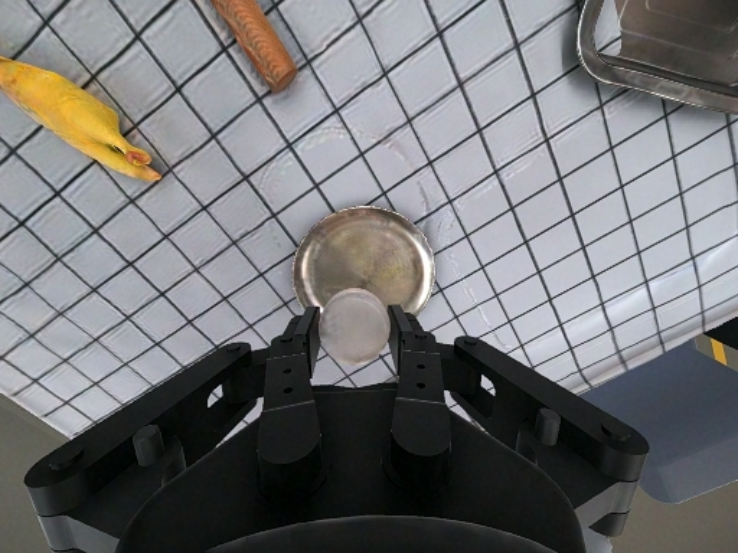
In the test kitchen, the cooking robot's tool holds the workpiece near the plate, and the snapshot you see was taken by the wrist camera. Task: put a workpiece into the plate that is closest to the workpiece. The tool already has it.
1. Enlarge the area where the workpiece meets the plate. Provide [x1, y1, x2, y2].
[140, 60, 500, 420]
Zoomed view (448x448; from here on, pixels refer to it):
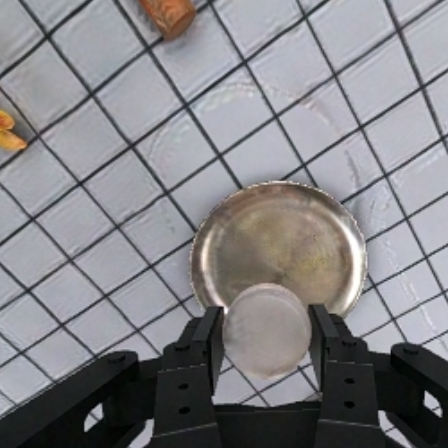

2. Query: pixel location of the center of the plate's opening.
x=280, y=272

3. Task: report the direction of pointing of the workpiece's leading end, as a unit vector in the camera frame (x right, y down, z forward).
[-0.05, -0.10, 0.99]

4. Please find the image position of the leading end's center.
x=266, y=324

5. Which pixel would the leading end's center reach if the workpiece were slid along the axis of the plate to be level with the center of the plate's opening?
x=267, y=251

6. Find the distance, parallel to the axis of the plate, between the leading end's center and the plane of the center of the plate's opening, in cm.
Hard to tell from this far: about 8.80 to 11.50 cm. A closer look would settle it.

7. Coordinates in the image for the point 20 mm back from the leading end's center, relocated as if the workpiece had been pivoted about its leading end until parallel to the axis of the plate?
x=266, y=349

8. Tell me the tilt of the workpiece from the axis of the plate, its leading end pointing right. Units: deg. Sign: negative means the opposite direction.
-1

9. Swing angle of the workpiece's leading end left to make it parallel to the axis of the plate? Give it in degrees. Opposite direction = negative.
-1

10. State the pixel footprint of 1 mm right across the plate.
1.3

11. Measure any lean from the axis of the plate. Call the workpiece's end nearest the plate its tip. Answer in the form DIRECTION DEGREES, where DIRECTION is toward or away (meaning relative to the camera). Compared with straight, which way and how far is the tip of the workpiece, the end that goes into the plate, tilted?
away 16

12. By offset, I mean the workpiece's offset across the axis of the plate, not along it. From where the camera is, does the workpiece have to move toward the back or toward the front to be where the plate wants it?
back
